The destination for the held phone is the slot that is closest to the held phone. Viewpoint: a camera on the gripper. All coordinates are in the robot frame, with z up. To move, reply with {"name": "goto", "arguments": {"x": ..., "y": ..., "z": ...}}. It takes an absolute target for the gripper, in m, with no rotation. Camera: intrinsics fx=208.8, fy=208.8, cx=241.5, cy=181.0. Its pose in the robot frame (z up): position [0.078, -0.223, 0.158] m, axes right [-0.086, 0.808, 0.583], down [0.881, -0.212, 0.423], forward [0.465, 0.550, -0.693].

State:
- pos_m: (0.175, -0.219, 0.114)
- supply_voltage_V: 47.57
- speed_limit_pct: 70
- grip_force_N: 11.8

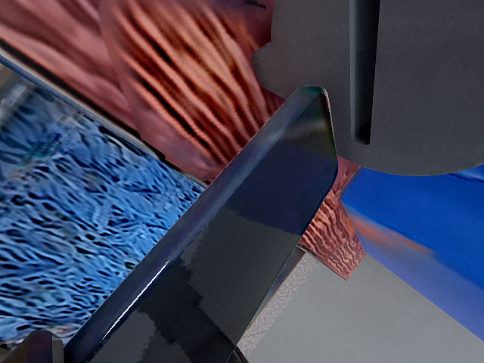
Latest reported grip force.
11.8 N
